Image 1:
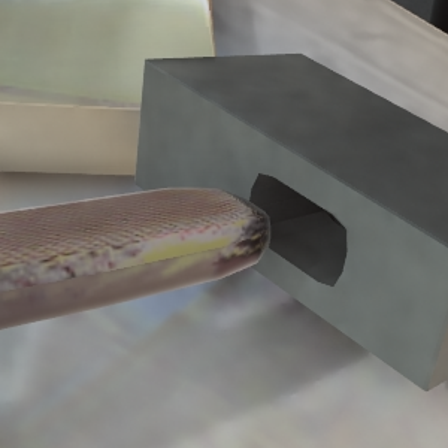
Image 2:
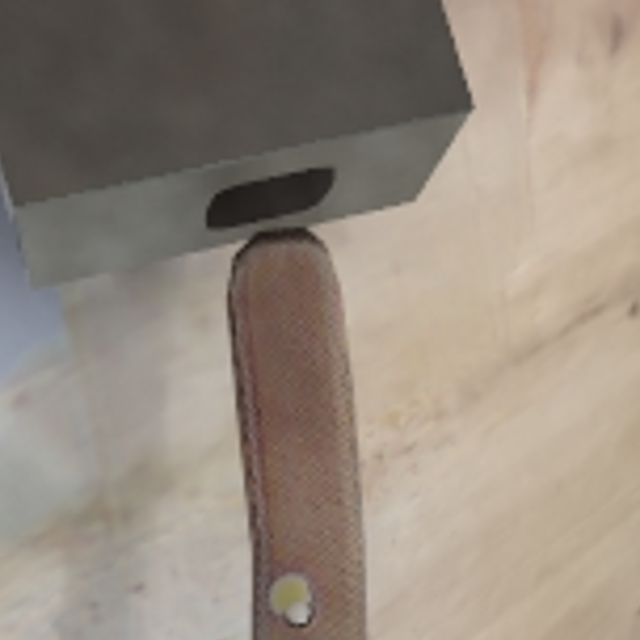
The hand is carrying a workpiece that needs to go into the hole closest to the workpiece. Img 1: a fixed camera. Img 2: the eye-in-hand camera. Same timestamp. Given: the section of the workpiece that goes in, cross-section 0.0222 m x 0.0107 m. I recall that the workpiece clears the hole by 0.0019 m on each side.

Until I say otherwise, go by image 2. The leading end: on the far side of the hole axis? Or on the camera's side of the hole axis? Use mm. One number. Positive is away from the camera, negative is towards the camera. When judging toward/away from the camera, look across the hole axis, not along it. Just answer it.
-3.2
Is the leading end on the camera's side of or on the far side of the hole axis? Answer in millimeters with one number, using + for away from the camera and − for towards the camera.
-3.2
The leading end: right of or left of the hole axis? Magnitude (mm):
0.2 mm left
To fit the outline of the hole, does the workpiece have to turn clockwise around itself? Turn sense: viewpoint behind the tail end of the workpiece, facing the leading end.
Yes
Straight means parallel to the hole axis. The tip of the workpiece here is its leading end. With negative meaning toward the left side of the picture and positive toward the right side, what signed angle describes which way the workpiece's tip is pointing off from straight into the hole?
+13°
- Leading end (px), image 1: (255, 221)
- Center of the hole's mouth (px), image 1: (295, 229)
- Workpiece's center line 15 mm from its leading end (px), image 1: (172, 235)
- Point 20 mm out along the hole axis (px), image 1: (207, 252)
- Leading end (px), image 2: (279, 237)
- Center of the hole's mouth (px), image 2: (269, 199)
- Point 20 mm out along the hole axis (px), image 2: (299, 297)
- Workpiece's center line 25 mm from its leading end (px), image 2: (288, 369)
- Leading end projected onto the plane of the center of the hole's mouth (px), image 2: (266, 191)
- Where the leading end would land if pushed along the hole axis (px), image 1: (293, 212)
